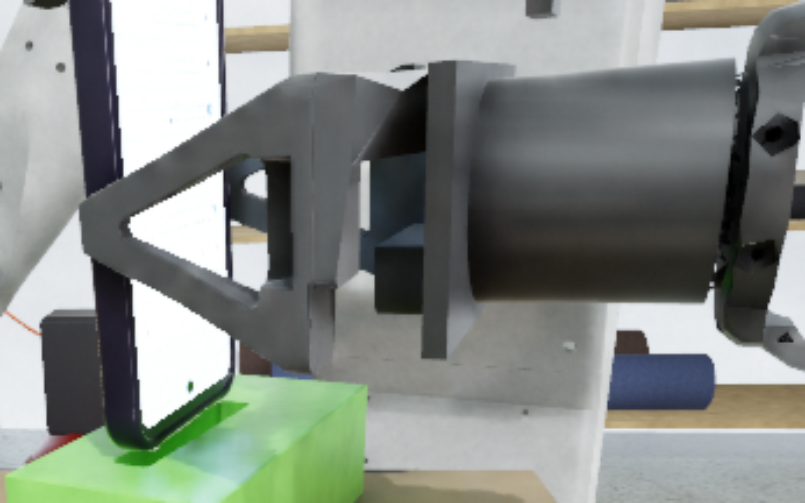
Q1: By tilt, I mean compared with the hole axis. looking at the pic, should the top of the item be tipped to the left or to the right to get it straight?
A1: right

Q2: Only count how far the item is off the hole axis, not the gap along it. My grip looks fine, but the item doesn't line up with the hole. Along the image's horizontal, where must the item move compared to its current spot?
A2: To the right of it.

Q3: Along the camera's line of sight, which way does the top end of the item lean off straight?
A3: Toward the camera
